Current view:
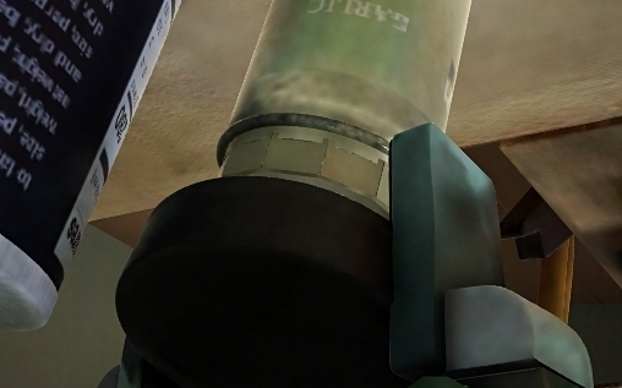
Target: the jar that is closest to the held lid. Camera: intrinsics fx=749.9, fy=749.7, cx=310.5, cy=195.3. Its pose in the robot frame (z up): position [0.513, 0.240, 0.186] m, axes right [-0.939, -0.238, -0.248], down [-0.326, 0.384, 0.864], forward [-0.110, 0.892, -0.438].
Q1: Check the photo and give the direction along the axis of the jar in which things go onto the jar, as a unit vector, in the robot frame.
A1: [0.00, 0.00, -1.00]
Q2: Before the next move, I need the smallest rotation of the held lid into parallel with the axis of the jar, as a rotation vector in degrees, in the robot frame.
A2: [-16, -3, 0]
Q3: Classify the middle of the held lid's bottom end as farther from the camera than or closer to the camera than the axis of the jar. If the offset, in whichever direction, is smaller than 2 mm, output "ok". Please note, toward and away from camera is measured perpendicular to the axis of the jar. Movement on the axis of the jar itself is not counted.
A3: Closer
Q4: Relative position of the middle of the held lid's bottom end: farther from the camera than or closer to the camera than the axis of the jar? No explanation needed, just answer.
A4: Closer
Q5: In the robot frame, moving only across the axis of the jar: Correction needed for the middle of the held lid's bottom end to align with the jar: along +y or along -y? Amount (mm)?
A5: 29 mm +y
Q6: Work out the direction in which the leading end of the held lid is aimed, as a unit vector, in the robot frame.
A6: [-0.05, 0.27, -0.96]
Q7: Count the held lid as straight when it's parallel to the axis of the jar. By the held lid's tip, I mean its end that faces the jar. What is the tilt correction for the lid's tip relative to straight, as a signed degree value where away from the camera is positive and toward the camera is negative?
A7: -16°
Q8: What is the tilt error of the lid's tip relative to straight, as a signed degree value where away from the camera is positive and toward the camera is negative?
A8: +16°
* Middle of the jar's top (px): [311, 223]
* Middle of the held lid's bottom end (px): [289, 287]
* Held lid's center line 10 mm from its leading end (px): [273, 339]
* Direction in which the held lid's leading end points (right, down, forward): [0.23, -0.71, 0.67]
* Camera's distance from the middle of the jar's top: 15.8 cm
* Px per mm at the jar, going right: 4.8
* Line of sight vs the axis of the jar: 66°
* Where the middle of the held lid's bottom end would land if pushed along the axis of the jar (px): [326, 158]
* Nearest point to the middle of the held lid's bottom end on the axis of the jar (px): [279, 334]
